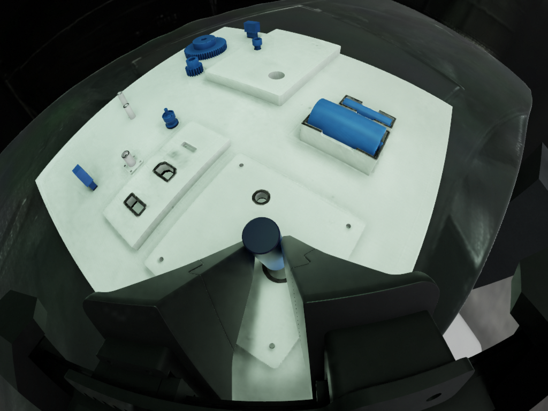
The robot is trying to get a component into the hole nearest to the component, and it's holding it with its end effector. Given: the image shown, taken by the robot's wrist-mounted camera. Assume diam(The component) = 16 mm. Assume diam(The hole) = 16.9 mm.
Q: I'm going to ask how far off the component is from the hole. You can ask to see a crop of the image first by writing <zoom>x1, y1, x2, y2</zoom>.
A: <zoom>220, 220, 320, 320</zoom>
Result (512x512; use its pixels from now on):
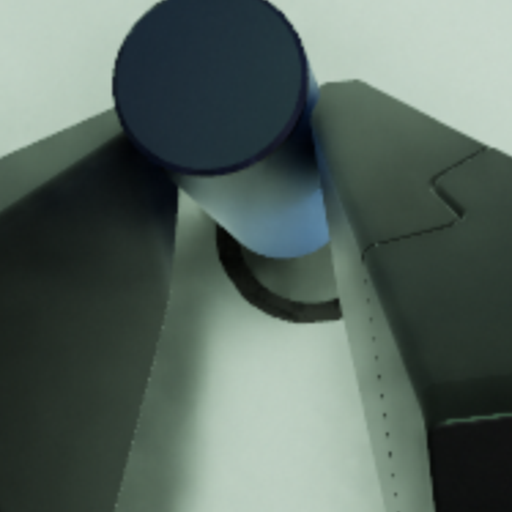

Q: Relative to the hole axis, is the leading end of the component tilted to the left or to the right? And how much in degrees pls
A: right, 6°

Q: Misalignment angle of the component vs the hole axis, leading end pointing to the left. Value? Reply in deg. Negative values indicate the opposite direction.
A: -6

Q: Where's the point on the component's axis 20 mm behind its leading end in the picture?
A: (260, 155)

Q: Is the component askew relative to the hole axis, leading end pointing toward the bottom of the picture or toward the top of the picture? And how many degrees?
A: up, 4°

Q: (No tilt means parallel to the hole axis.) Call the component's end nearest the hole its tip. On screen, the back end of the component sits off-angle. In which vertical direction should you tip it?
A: Up

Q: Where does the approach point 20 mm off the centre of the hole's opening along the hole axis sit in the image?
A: (311, 189)

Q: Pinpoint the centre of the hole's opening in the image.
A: (311, 232)

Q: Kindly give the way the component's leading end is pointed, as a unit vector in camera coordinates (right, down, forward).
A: [0.13, 0.39, 0.91]

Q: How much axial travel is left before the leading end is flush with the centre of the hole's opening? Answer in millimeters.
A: Hard to tell from nearly end-on: probably 0 to 11 mm. A side view would help.

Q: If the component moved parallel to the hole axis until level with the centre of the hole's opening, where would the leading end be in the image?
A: (285, 200)

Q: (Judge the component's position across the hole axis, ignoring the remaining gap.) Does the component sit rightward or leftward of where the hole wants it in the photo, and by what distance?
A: Leftward, 3.0 mm

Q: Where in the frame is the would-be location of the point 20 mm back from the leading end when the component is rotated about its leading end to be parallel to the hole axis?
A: (281, 141)

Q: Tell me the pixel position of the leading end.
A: (285, 191)

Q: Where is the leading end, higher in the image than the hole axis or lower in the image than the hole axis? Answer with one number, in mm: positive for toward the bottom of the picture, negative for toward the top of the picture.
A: -4.0

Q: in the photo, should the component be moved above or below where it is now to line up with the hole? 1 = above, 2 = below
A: 2

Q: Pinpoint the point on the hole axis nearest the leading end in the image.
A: (311, 224)
